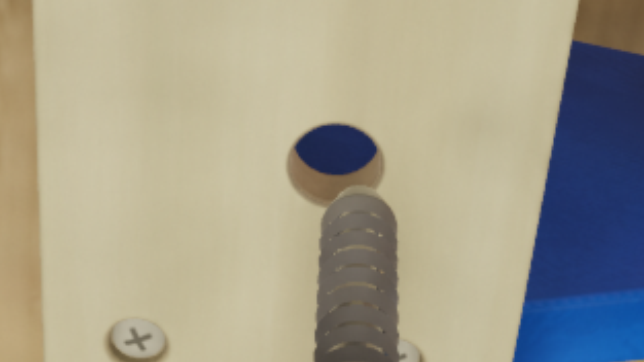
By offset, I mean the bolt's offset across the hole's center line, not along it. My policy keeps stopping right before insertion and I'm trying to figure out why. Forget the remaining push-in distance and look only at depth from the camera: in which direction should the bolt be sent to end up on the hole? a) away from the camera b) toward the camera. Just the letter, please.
a
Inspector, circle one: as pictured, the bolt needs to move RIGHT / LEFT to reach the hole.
Left
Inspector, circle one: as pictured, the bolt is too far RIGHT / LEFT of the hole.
Right
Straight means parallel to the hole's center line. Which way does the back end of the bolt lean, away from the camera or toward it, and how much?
Away from the camera, 4 degrees.
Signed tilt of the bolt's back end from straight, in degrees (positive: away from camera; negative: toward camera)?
+4°
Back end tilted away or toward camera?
away
